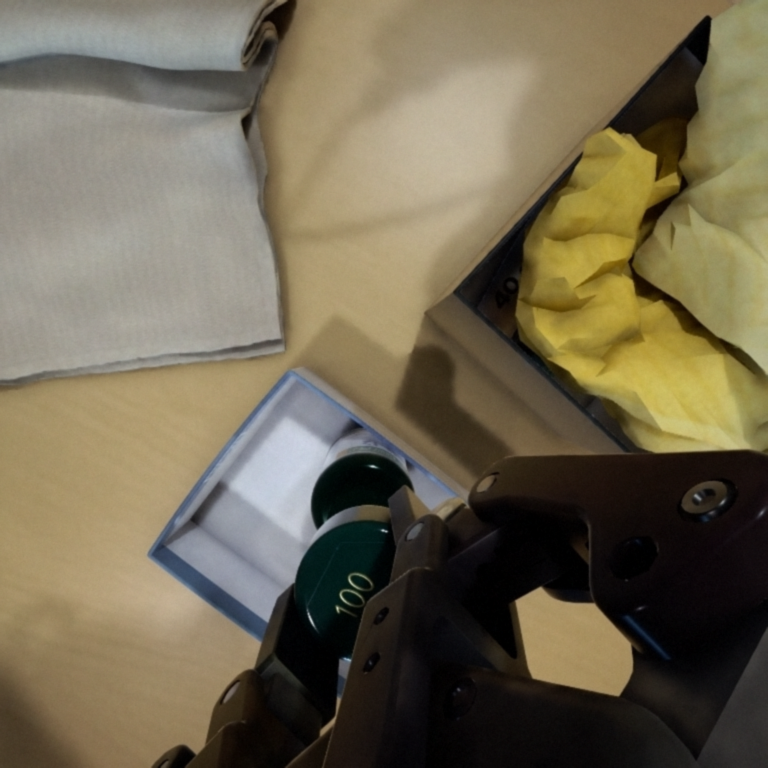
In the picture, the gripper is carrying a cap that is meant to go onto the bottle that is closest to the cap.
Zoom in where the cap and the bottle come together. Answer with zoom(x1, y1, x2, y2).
zoom(190, 360, 510, 680)
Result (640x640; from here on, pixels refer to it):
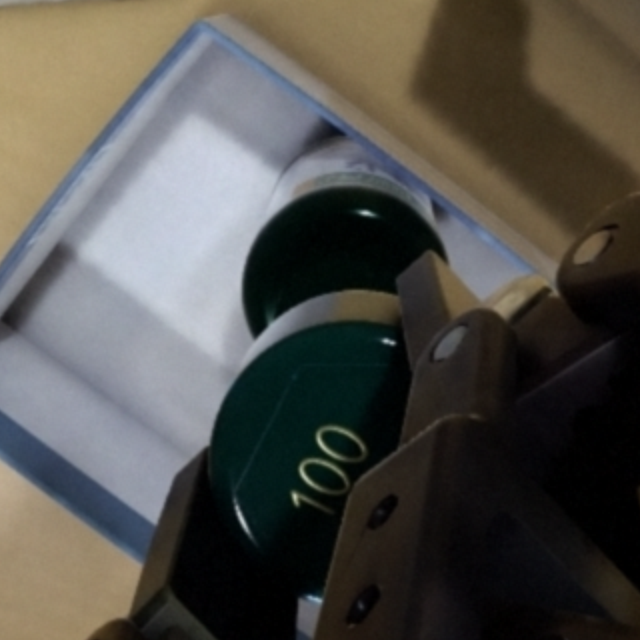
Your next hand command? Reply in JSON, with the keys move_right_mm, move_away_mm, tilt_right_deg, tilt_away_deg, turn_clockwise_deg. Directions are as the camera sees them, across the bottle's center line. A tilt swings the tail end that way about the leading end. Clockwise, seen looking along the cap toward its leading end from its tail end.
{"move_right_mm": -2.7, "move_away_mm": 7.7, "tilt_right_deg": 3, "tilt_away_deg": 2, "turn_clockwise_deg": 0}
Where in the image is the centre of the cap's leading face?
[359, 417]
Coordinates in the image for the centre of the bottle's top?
[345, 330]
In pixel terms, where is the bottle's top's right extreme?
[419, 331]
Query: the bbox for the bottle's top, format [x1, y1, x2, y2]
[273, 258, 418, 400]
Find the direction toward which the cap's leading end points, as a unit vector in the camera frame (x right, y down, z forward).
[0.02, -0.04, 1.00]
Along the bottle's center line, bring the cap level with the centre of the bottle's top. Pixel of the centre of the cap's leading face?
[359, 295]
